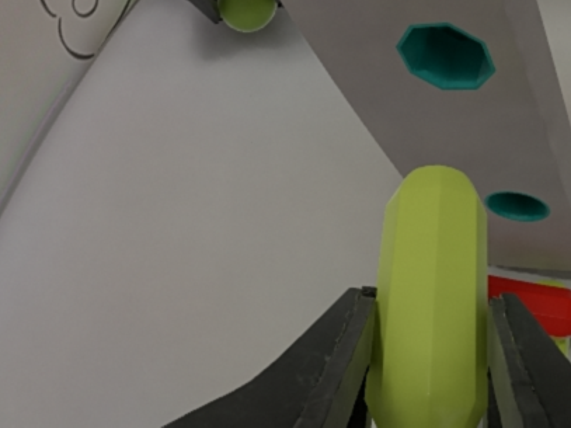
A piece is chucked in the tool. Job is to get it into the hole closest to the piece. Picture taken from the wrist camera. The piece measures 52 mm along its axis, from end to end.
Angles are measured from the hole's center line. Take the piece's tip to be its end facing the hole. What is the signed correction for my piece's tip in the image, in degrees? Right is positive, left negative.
11°
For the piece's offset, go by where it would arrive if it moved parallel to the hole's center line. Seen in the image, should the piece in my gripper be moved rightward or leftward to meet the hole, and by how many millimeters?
Leftward, 6.7 mm
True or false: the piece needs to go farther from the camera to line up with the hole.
False
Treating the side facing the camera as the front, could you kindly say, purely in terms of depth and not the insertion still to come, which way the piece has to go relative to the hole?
Toward the front
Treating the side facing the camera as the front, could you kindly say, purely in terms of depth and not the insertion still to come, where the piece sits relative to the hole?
Behind it
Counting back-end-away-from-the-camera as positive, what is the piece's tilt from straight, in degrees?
-7 degrees
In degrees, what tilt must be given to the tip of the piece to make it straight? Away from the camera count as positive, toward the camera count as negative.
-7°
